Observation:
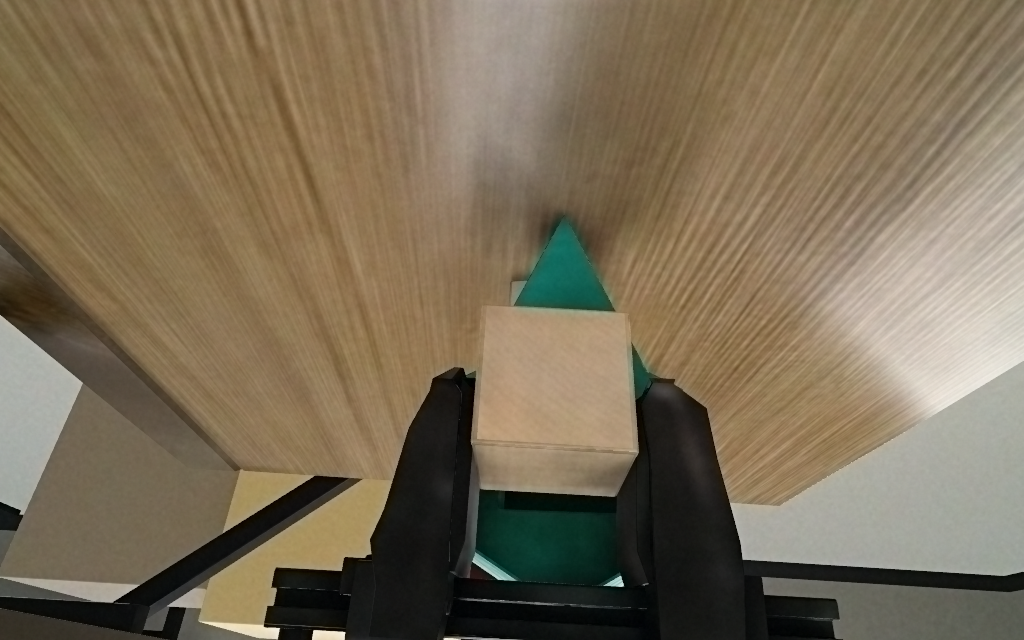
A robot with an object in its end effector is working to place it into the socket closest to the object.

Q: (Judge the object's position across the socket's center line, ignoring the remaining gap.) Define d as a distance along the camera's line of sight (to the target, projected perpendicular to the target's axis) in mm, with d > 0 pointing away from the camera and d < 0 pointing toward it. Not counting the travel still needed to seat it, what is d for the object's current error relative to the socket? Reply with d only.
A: -1.6
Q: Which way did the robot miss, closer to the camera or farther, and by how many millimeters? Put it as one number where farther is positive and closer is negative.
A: -1.6 mm
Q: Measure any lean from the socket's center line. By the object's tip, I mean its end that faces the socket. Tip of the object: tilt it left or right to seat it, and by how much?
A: Right by 4°
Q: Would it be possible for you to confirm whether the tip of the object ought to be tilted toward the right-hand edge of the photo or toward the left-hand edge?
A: It ought to be tilted toward the right-hand edge.
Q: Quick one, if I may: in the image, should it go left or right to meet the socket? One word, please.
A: right
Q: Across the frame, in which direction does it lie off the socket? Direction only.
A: left
